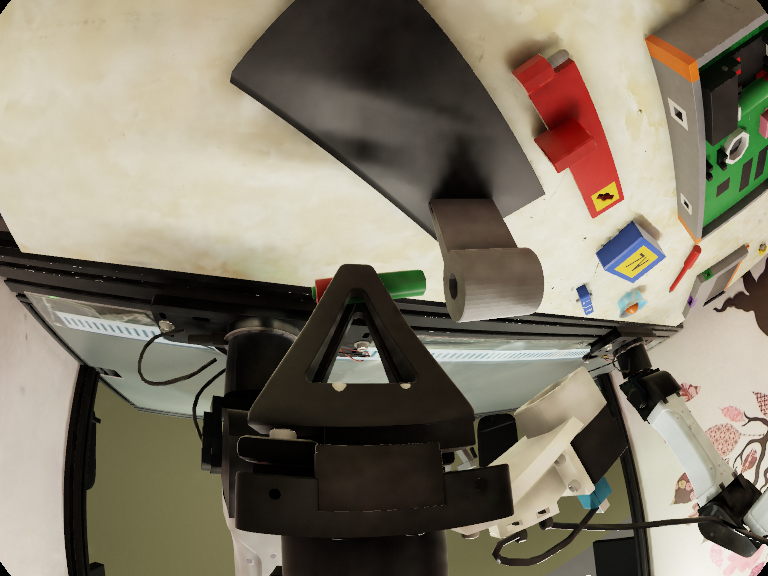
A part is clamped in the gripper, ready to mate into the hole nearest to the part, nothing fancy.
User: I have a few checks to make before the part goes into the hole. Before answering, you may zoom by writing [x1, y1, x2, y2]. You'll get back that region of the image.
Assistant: [360, 240, 470, 350]
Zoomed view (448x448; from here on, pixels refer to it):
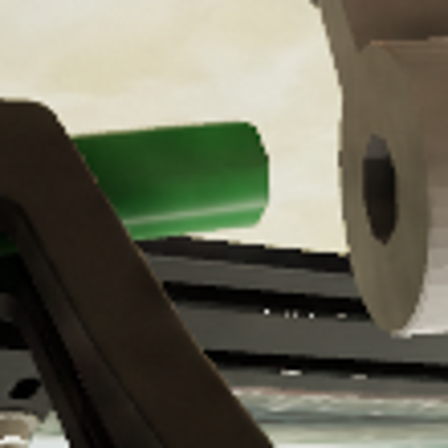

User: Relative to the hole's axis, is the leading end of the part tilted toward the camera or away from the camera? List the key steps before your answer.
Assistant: If it were straight, the part would be seen about 78° from end-on
It's seen about 69° from end-on
Its rear end leans 78 - 69 = 9° toward the camera, so its leading end points away from the camera
Answer: Away

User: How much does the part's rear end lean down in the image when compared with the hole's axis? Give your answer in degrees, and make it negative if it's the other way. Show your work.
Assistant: Leading end at (252, 172)
10 mm back along its center line: (171, 180)
If it were straight, that would be at (168, 178)
The difference has a component of 2.3 px down in the image
At about 8.64 px/mm, that's 2.3 / 8.64 = 0.3 mm
Its rear end leans asin(0.3 / 10) = 2° that way, so its leading end points up in the image
Answer: 2

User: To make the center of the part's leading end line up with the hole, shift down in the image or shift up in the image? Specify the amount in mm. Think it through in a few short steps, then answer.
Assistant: Leading end at (252, 172), hole at (379, 189)
Gap along the axis ≈ 15.7 mm
Pushed straight in, it lands at (379, 163)
Its miss has a component of 25.7 px up in the image
Scale that way ≈ 8.31 px/mm
Offset = 25.7 / 8.31 = 3.1 mm
Answer: 3.1 mm down

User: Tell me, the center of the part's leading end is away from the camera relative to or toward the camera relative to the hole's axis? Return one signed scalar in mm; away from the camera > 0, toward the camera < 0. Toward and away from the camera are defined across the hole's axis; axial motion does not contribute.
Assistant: -0.8

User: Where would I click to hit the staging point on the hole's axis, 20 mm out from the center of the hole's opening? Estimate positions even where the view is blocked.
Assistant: (217, 201)

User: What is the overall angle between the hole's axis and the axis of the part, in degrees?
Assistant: 8
